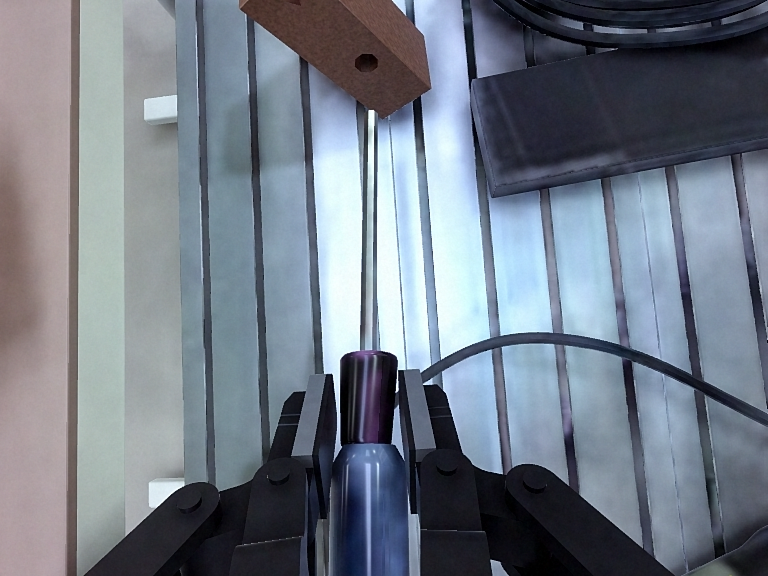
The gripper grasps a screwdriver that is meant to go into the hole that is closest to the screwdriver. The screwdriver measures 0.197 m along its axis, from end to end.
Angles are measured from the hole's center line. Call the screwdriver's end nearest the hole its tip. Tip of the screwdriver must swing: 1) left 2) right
1
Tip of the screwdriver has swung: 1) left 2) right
2
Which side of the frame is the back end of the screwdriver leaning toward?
Left
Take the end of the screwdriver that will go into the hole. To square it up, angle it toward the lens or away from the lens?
Toward the lens
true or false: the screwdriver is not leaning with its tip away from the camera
false
